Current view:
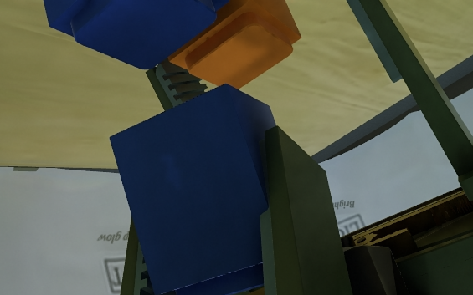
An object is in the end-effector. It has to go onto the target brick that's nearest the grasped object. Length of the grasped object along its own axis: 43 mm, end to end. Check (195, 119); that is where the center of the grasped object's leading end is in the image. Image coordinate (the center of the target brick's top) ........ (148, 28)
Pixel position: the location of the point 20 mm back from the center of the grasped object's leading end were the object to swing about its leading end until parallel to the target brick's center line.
(218, 190)
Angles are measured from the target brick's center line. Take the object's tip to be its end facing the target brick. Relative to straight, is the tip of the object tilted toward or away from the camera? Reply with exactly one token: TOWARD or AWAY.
TOWARD
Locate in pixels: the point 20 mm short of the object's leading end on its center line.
(218, 193)
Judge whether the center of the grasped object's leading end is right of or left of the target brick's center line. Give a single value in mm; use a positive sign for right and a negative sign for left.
4.1
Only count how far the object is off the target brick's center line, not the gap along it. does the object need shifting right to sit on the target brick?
no
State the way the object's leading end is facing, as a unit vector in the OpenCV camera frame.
[-0.31, -0.94, 0.16]
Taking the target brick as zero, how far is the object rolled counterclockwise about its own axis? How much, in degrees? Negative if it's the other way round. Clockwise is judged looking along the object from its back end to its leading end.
-9.1
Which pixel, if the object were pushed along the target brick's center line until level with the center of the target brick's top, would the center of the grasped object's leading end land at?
(174, 56)
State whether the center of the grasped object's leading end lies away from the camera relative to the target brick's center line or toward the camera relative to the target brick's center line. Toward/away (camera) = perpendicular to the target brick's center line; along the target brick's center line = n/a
Away
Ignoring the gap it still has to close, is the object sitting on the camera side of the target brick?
No
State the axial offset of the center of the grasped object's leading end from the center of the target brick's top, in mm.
20.0 mm
